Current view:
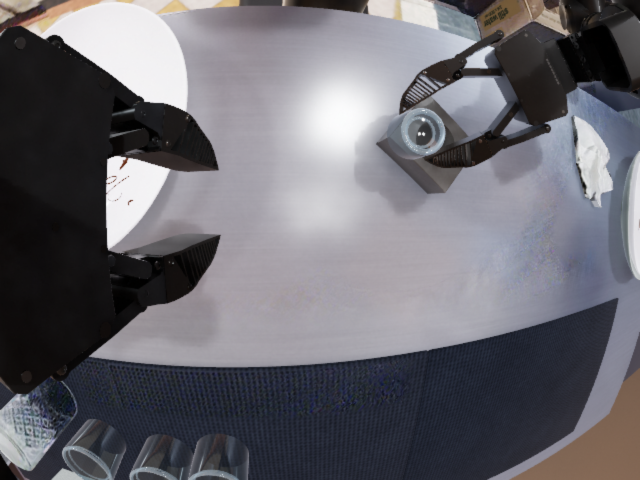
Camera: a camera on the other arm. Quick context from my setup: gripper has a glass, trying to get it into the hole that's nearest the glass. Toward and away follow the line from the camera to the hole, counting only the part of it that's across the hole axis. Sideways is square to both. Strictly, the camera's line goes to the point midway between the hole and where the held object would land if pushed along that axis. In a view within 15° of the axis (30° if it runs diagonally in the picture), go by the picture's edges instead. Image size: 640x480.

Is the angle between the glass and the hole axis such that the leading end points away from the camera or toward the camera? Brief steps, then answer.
If it were straight, the glass would be seen about 29° from end-on
It's seen about 19° from end-on
Its tail end leans 29 - 19 = 10° toward the camera, so its leading end points away from the camera
So: away
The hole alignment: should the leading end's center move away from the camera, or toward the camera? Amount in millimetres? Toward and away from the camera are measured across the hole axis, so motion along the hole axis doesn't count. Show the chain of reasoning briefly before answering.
Leading end at [410, 135], hole at [436, 142]
Gap along the axis ≈ 11.7 mm
Pushed straight in, it lands at [405, 137]
Its miss has a component of 26.5 px toward the camera
Scale that way ≈ 0.76 px/mm
Offset = 26.5 / 0.76 = 34.9 mm
So: away, 34.9 mm
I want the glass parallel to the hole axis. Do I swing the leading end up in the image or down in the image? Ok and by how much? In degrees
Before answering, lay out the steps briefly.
Leading end at [410, 135]
30 mm back along its center line: [419, 132]
If it were straight, that would be at [423, 129]
The difference has a component of 1.5 px down in the image
At about 1.05 px/mm, that's 1.5 / 1.05 = 1.4 mm
Its tail end leans asin(1.4 / 30) = 3° that way, so its leading end points up in the image
So: down, 3°
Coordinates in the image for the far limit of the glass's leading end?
[430, 128]
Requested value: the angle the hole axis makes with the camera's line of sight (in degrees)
33°
